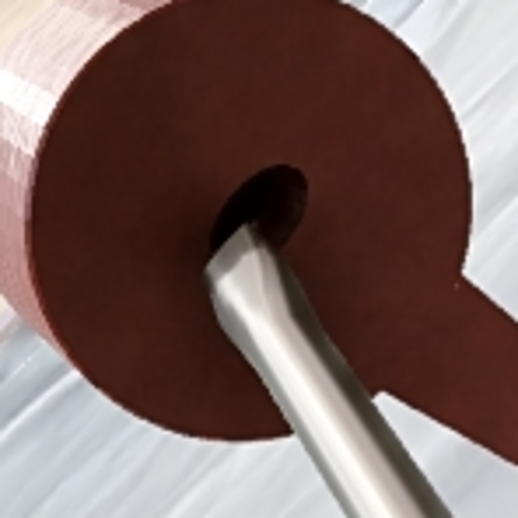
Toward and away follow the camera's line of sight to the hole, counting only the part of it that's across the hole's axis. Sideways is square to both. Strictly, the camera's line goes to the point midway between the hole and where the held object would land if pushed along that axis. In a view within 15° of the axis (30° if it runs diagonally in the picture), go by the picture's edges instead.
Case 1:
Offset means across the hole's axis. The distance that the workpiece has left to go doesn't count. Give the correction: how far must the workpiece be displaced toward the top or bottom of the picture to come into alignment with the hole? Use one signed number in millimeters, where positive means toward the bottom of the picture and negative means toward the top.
-4.7 mm
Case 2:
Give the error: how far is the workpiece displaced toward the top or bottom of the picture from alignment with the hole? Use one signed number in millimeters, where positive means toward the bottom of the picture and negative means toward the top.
+4.7 mm
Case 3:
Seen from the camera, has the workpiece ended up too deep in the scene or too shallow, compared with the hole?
Too shallow
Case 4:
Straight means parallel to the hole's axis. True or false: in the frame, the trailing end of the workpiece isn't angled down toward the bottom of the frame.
False
